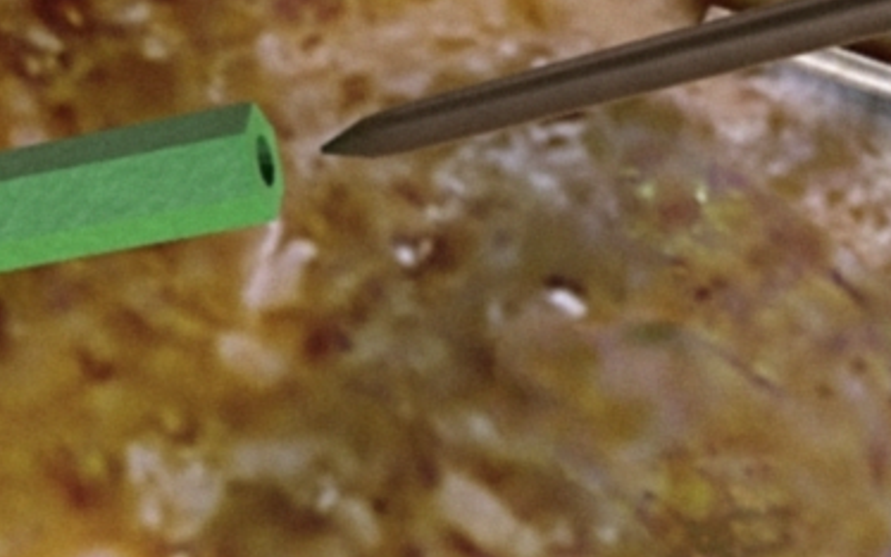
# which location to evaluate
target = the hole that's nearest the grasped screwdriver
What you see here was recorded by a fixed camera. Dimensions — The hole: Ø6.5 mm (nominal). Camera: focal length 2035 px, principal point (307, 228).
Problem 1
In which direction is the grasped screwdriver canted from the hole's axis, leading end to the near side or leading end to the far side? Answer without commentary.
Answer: far side

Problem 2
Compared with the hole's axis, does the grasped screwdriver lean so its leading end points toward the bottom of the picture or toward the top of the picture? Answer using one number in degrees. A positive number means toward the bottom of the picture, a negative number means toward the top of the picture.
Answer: +3

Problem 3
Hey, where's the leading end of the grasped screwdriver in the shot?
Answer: (322, 150)

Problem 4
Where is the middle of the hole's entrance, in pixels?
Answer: (265, 160)

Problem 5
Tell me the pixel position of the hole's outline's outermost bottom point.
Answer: (270, 187)

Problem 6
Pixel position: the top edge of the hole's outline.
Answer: (260, 133)

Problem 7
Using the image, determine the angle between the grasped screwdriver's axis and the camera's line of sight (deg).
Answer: 55°

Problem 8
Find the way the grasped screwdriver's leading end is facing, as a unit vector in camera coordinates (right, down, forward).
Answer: [-0.79, 0.18, 0.59]

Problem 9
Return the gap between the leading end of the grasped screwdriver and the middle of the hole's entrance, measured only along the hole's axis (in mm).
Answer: 7.1 mm

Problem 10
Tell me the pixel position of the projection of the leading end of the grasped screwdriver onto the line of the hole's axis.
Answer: (322, 149)

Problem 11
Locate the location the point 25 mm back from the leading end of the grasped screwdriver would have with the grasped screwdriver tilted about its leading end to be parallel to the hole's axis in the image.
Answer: (530, 110)

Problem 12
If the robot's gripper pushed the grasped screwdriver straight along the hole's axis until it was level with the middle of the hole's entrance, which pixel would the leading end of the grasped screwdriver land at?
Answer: (265, 161)
